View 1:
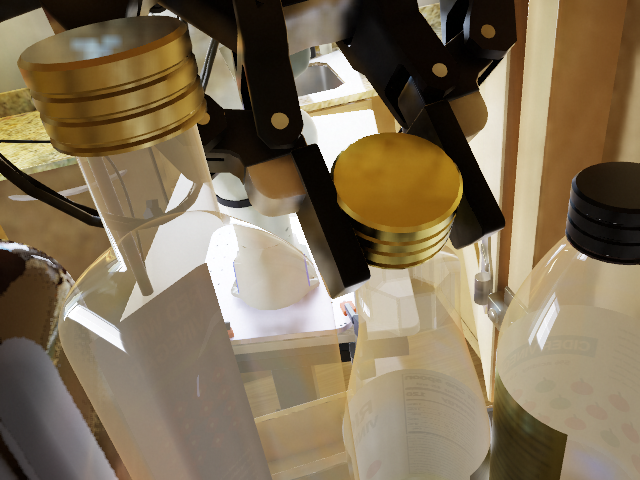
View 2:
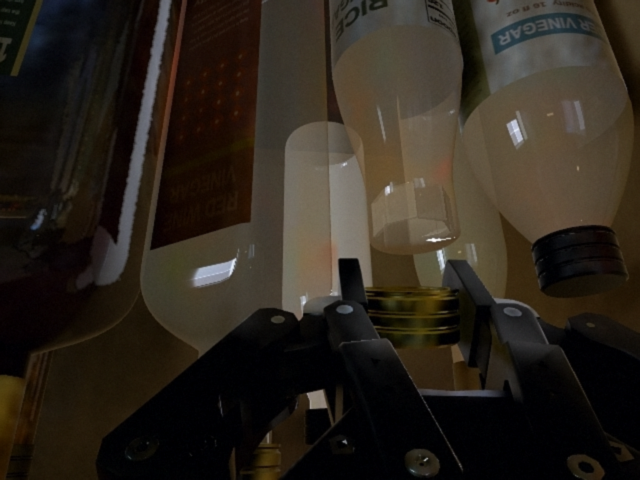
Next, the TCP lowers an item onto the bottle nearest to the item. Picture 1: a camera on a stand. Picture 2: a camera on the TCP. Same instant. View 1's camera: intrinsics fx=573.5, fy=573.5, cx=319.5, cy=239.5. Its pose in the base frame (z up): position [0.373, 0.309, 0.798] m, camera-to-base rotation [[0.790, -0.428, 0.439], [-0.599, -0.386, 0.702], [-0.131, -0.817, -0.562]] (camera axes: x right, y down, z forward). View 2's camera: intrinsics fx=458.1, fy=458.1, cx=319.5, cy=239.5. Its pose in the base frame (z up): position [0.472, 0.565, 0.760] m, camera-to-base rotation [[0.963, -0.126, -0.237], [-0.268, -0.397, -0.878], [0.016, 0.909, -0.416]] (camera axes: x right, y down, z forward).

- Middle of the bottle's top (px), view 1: x=405, y=266
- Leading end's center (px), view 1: x=389, y=218
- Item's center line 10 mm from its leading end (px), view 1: x=393, y=196
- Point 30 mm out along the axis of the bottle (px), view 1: x=400, y=179
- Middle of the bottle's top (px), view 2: x=414, y=237
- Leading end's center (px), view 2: x=407, y=288
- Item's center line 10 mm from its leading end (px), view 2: x=407, y=317
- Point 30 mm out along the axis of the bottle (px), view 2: x=423, y=319
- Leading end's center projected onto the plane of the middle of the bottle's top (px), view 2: x=402, y=238
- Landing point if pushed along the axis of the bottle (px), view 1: x=393, y=271

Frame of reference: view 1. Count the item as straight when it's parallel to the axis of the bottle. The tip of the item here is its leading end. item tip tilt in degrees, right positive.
-9

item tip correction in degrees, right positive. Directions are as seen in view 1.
9

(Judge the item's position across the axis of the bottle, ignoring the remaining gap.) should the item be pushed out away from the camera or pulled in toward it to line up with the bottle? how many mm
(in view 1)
pushed out away from the camera, 2.2 mm

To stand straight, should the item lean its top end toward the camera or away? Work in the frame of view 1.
away

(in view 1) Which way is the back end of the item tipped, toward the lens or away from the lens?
Toward the lens

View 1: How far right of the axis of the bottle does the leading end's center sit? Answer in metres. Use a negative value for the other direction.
-0.0038

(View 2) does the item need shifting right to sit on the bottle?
yes

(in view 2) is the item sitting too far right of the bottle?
no

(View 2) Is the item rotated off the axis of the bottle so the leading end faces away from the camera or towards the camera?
Towards

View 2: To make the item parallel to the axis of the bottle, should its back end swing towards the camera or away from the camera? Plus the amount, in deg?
21° towards
